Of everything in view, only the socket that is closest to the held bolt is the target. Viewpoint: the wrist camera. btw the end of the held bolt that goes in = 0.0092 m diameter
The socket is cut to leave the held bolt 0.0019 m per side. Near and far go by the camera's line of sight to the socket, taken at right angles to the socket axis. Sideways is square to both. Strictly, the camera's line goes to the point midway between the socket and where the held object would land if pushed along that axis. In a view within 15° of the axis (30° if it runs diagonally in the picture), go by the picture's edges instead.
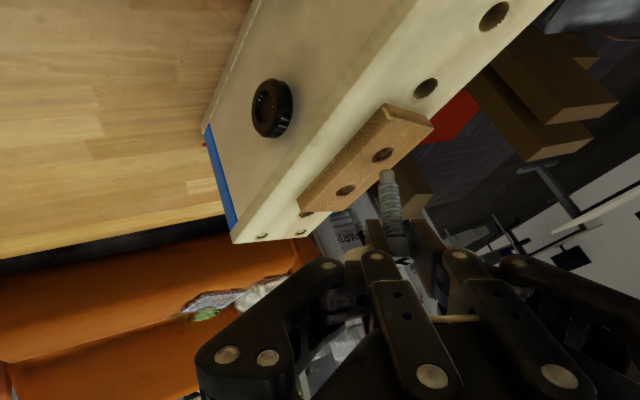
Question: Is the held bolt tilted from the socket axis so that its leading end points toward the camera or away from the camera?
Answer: Away
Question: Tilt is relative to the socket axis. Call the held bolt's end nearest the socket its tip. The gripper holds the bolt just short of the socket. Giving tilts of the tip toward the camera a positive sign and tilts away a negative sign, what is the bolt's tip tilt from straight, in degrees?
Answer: -10.3°
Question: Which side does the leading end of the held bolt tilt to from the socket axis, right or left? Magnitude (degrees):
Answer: Right, 18.2°
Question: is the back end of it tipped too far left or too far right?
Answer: left
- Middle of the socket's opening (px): [382, 155]
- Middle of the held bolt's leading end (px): [386, 172]
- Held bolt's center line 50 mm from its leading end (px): [396, 257]
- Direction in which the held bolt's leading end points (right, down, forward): [0.00, -0.88, 0.47]
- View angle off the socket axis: 63.1°
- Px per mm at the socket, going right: 1.8
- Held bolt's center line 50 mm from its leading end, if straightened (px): [430, 252]
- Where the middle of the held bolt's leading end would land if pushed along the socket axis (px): [378, 157]
